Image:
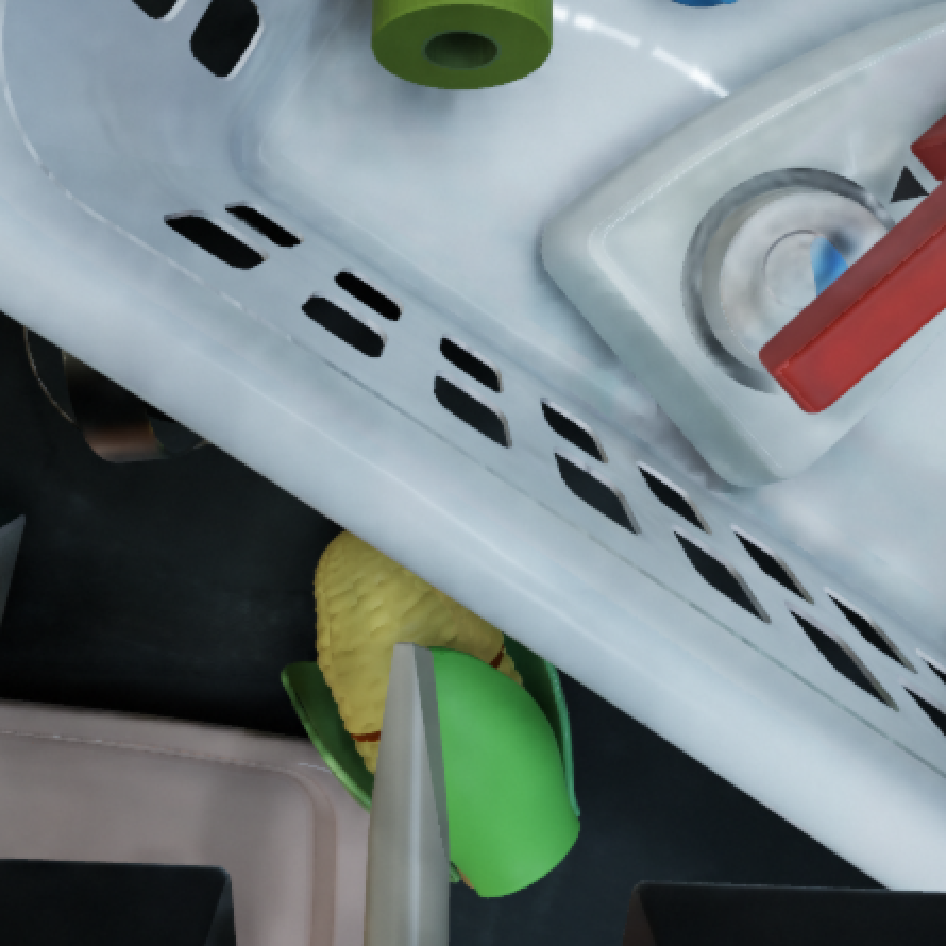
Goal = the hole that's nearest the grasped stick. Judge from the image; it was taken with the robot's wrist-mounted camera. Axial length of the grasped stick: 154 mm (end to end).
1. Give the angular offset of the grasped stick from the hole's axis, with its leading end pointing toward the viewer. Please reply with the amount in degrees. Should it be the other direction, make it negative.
-12

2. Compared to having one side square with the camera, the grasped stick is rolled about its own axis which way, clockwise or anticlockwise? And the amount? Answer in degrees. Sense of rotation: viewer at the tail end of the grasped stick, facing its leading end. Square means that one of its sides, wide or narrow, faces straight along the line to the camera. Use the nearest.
Anticlockwise, 15°
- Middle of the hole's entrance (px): (461,50)
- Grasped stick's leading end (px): (414,645)
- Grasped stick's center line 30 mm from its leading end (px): (408,854)
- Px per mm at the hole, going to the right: 5.5
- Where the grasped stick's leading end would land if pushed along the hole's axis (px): (429,50)
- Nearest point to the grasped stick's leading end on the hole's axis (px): (448,646)
